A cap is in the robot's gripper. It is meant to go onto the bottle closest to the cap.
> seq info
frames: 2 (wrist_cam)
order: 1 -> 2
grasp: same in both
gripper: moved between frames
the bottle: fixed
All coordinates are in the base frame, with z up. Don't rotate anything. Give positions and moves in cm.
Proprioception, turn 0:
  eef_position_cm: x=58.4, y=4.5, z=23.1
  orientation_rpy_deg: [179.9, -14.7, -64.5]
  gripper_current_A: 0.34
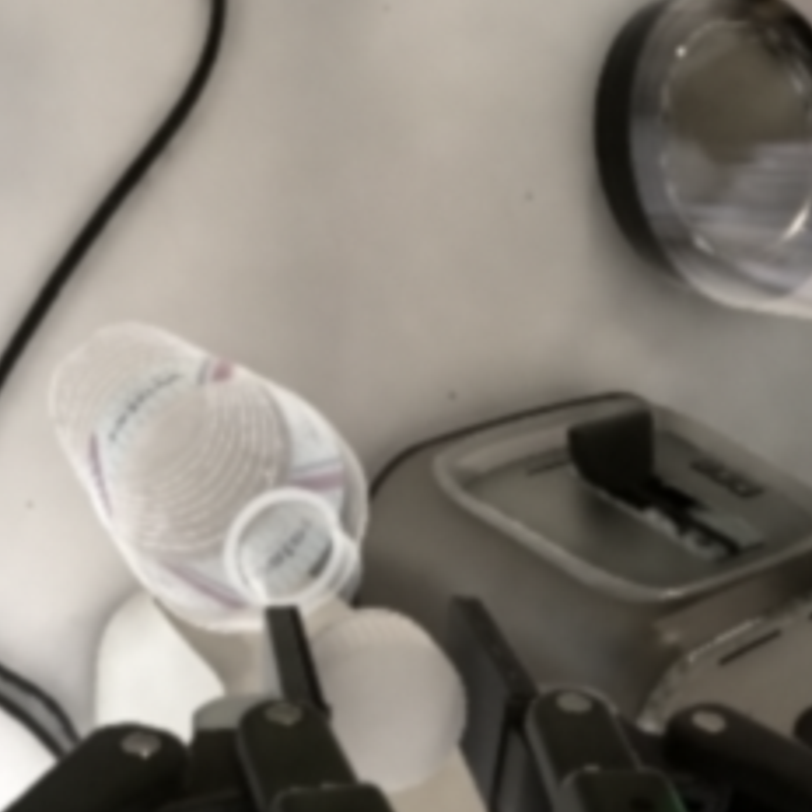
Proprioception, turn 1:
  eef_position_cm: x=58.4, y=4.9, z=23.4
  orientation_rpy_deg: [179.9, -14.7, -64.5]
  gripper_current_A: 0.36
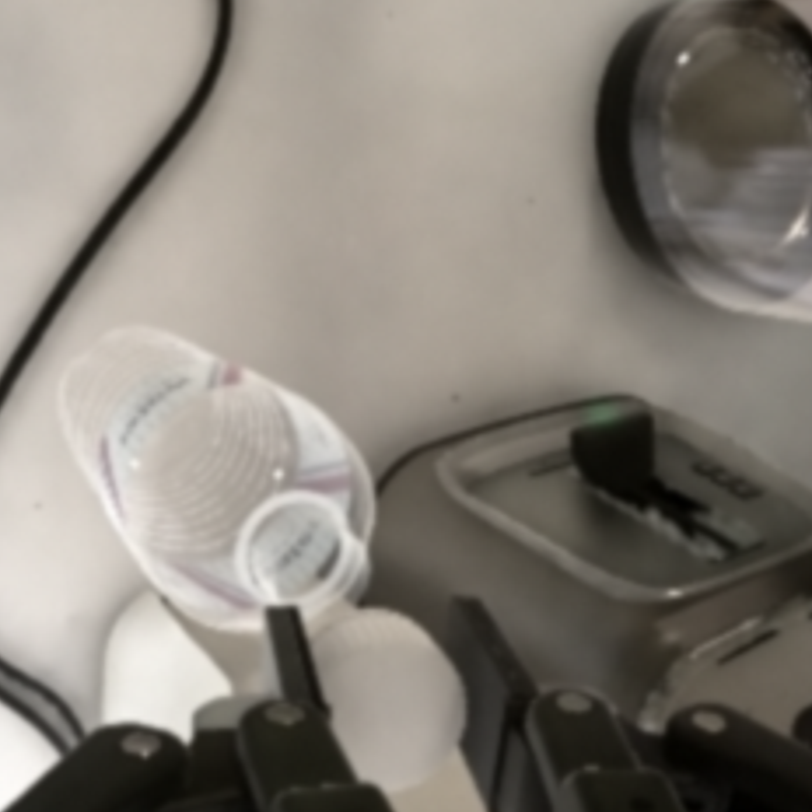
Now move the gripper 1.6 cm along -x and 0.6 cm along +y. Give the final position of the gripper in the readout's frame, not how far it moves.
x=56.8, y=5.5, z=23.4
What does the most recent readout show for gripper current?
0.36 A
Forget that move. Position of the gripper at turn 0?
x=58.4, y=4.5, z=23.1
